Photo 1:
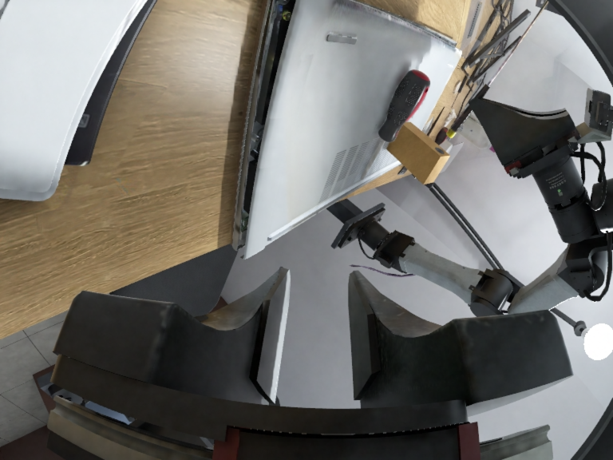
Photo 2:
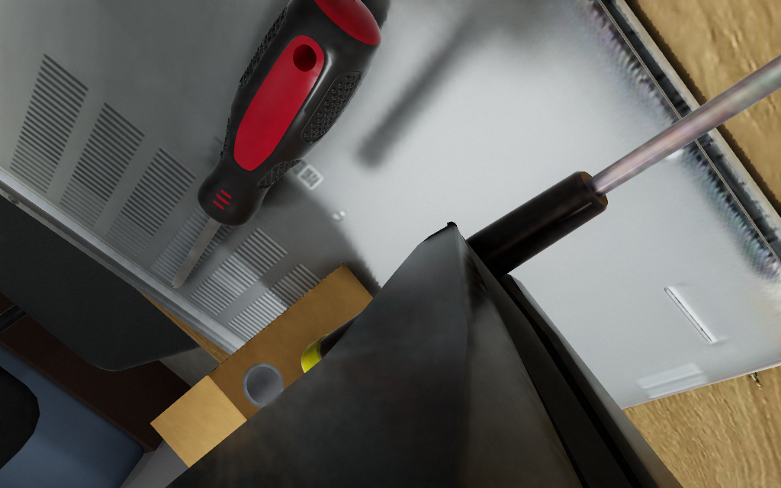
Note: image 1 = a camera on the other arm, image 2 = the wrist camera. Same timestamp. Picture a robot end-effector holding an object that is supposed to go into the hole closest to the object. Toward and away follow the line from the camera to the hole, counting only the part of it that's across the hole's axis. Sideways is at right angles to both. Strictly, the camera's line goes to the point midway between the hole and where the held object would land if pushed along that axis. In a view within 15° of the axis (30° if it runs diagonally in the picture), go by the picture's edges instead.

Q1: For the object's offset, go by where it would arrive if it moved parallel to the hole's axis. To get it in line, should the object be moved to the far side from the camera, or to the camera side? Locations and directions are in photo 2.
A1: To the camera side, 1.6 mm.
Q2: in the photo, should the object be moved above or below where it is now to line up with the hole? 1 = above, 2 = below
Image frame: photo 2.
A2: 1
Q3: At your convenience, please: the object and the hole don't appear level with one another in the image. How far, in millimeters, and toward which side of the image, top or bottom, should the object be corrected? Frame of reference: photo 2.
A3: Toward the top, 3.2 mm
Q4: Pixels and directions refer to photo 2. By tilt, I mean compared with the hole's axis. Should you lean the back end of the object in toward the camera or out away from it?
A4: away
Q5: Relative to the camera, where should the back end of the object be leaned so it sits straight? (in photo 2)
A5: Away from the camera
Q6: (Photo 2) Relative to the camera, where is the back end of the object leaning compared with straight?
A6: Toward the camera
